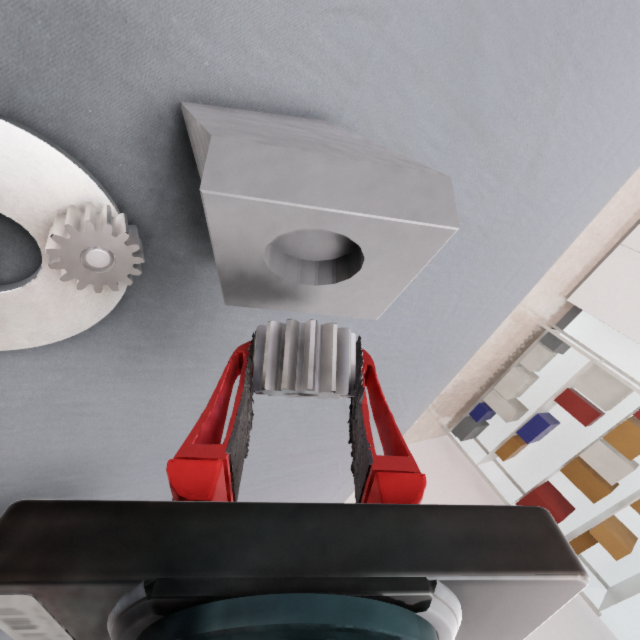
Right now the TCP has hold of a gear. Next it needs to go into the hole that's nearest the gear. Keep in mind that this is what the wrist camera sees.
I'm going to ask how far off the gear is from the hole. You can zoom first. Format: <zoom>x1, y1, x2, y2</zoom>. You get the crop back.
<zoom>160, 180, 400, 420</zoom>
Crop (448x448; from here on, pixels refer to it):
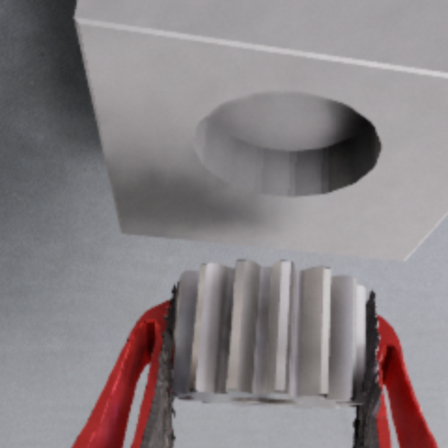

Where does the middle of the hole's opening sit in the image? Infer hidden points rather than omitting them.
(287, 151)

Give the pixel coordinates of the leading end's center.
(271, 286)

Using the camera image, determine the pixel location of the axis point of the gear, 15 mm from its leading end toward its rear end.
(268, 352)

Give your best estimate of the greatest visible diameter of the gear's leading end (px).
187

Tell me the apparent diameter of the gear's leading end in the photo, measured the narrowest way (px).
49

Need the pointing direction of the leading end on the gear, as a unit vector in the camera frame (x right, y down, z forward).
[0.04, -0.95, 0.30]

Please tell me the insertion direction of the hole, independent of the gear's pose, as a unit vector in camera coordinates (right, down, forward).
[0.03, -0.92, 0.39]

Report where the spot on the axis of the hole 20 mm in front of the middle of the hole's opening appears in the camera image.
(284, 224)

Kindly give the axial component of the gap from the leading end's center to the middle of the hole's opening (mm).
34.7

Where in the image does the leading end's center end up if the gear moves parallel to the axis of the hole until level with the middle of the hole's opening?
(277, 156)

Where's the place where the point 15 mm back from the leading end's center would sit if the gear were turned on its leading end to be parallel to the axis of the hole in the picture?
(268, 351)

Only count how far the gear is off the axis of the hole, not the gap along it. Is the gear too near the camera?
No

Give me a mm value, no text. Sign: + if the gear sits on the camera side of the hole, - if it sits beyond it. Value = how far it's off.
-2.5

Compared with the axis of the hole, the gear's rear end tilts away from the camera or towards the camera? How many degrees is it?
5 deg away
